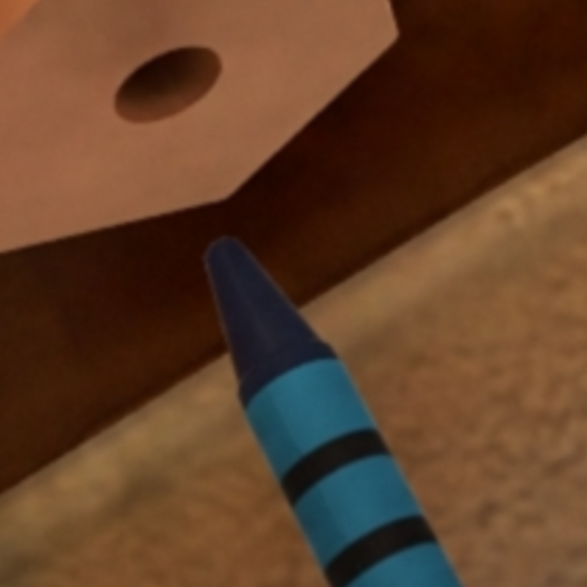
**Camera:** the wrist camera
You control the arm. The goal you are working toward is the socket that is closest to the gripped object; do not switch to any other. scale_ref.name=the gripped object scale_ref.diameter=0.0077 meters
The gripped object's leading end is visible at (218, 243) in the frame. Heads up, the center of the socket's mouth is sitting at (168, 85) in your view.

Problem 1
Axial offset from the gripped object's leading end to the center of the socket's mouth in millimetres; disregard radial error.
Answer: 13.6 mm
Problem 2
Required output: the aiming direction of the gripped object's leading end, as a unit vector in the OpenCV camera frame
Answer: [-0.43, -0.73, 0.53]
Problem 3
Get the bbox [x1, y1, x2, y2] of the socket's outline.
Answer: [113, 46, 221, 123]
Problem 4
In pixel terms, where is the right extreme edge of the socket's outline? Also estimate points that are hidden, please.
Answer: (220, 57)
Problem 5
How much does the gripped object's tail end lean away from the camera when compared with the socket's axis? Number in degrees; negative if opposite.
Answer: 1
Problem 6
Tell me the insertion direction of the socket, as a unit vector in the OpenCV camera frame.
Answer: [-0.43, -0.72, 0.55]
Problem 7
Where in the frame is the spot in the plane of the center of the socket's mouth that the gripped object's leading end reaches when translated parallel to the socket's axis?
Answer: (143, 100)
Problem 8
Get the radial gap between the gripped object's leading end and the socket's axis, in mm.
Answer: 2.2 mm
